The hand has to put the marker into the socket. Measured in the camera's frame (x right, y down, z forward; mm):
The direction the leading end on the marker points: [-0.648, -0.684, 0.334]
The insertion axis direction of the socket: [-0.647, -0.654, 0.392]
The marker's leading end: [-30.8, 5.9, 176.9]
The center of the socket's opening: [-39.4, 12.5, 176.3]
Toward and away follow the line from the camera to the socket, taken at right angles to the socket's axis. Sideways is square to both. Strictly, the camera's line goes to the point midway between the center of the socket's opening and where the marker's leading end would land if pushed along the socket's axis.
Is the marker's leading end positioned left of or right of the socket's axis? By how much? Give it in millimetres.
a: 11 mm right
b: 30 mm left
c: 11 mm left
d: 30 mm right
a

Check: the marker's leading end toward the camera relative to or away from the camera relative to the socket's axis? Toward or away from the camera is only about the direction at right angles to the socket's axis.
toward

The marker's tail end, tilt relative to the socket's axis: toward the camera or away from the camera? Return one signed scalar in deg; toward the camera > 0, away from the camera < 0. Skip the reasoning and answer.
-4
